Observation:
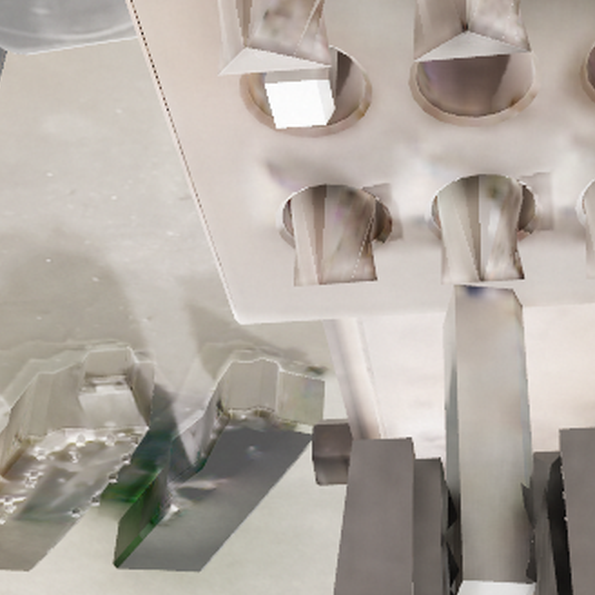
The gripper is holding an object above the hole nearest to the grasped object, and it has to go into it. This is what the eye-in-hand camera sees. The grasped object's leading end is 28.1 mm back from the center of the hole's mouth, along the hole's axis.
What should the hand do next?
It's lined up and straight, so guide it straight in.
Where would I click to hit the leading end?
(482, 308)
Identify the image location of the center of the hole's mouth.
(475, 80)
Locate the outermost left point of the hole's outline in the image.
(414, 83)
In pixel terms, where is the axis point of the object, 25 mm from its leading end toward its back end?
(495, 578)
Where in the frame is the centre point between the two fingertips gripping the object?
(490, 501)
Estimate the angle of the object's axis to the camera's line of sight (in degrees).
53°
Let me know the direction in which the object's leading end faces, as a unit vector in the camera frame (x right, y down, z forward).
[-0.02, -0.80, 0.59]
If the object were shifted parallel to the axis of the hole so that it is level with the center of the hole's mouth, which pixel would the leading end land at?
(472, 79)
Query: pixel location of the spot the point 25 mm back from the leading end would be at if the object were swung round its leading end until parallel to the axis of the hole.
(495, 579)
